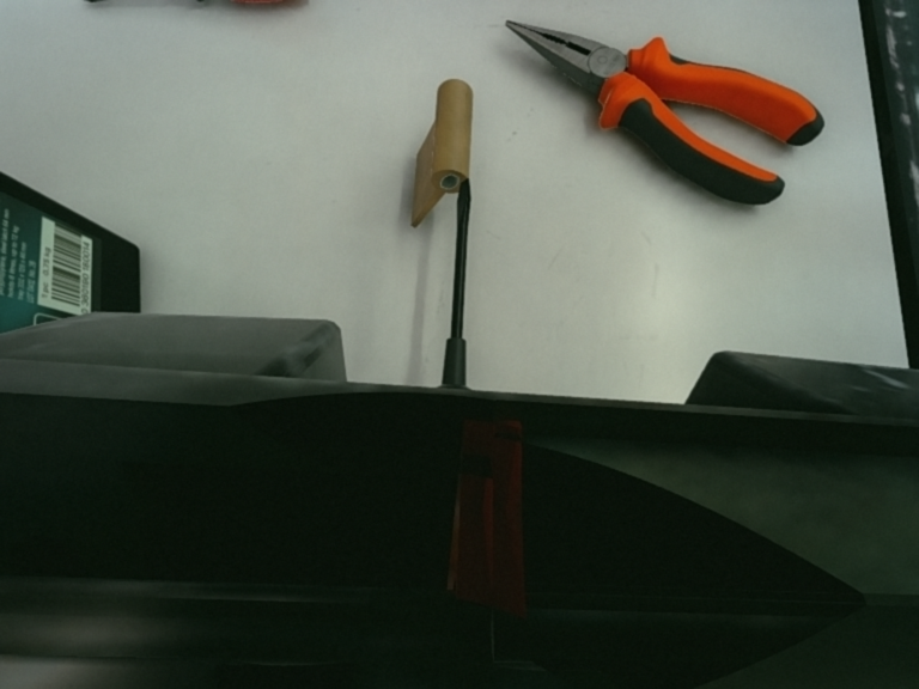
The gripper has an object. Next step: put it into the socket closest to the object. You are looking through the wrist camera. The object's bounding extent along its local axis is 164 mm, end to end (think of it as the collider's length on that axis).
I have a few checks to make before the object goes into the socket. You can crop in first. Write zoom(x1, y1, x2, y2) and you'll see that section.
zoom(410, 120, 530, 240)
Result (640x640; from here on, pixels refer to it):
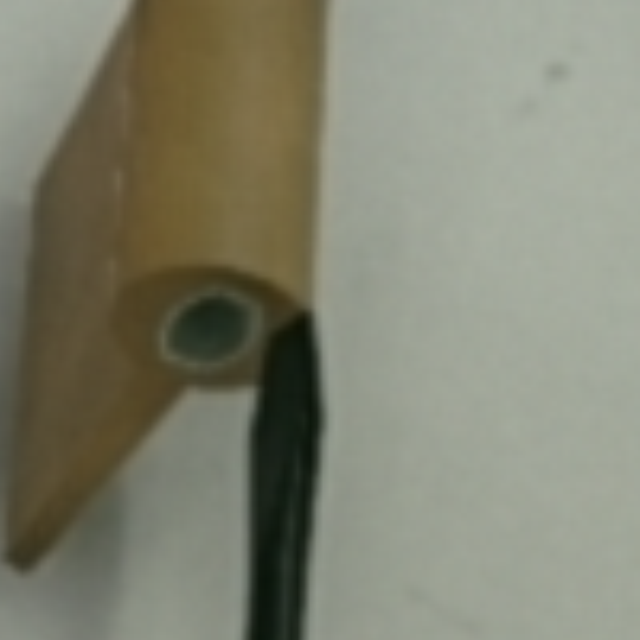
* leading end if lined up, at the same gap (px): (208, 350)
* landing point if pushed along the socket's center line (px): (292, 305)
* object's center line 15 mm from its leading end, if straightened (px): (282, 500)
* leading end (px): (291, 324)
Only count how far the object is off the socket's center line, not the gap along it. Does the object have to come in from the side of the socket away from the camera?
No
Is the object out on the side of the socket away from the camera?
No
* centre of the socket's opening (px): (210, 331)
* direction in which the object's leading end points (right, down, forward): [0.05, -0.98, 0.20]
